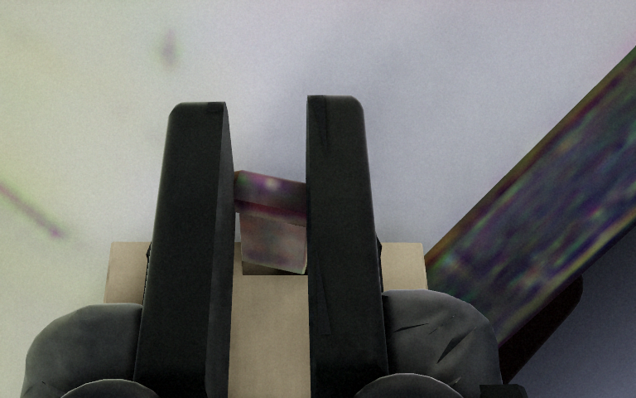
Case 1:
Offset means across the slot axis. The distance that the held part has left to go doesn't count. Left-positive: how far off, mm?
0.7 mm

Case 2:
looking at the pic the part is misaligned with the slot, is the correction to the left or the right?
to the right

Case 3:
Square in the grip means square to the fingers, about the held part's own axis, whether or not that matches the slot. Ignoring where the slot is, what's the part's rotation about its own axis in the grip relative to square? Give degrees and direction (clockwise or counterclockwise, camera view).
14.1° clockwise

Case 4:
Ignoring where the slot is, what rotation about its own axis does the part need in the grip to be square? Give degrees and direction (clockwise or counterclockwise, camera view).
14.1° counterclockwise

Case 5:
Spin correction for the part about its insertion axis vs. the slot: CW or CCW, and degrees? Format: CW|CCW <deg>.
CCW 14.5

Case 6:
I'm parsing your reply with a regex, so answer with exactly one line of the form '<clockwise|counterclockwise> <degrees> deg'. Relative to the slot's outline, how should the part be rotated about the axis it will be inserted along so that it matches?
counterclockwise 14.5 deg

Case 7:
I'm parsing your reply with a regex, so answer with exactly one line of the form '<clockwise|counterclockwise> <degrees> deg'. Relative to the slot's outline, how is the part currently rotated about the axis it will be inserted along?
clockwise 14.5 deg

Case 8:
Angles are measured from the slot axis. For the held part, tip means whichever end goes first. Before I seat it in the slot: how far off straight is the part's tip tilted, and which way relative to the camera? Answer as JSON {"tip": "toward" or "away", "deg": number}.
{"tip": "toward", "deg": 2.3}
